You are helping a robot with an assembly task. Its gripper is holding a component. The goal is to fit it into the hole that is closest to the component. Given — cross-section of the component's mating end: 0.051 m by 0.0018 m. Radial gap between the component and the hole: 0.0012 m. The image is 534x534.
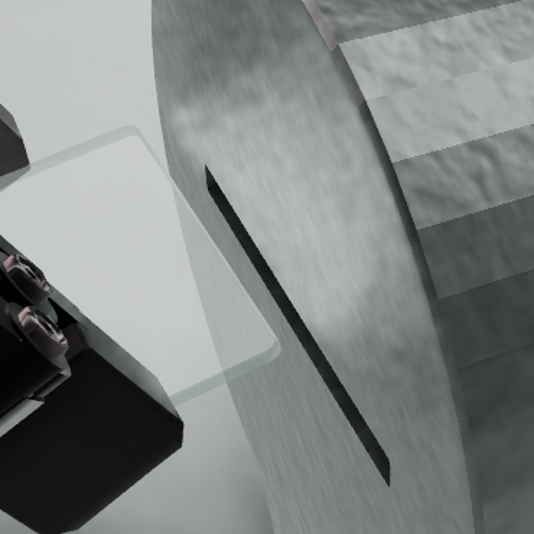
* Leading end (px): [203, 227]
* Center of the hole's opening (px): [288, 310]
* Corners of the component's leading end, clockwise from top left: [136, 121], [281, 343], [284, 354], [140, 132]
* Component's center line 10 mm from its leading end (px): [125, 261]
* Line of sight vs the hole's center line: 76°
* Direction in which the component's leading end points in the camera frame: [0.85, -0.41, 0.33]
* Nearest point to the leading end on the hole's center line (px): [266, 317]
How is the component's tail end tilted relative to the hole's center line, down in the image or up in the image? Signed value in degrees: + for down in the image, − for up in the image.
8
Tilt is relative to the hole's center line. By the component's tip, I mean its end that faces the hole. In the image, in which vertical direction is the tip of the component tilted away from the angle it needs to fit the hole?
Up
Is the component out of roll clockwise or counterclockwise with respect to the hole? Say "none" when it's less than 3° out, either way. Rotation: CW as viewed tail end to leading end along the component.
Counterclockwise
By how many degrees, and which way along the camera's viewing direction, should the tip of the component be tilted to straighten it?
6° away from the camera
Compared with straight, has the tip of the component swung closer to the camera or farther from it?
closer
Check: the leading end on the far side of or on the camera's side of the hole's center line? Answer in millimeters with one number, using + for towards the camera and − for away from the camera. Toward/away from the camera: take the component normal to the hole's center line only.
-17.4
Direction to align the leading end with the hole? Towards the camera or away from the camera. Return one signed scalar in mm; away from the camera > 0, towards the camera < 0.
-17.4
